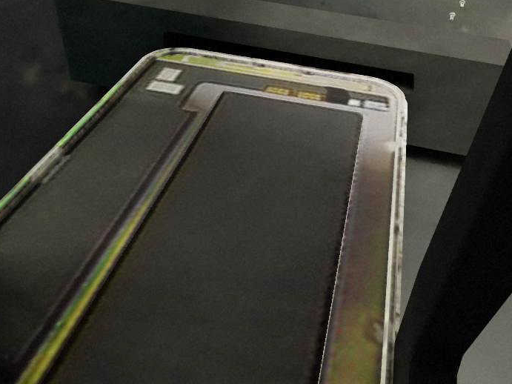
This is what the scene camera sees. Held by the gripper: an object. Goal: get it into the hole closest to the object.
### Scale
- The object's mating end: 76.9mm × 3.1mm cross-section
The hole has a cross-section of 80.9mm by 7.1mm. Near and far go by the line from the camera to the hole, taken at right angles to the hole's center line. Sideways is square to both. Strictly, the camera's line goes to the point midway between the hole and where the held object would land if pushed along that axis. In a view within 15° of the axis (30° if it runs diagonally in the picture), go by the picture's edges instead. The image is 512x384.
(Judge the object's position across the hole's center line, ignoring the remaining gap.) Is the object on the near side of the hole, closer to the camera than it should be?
Yes
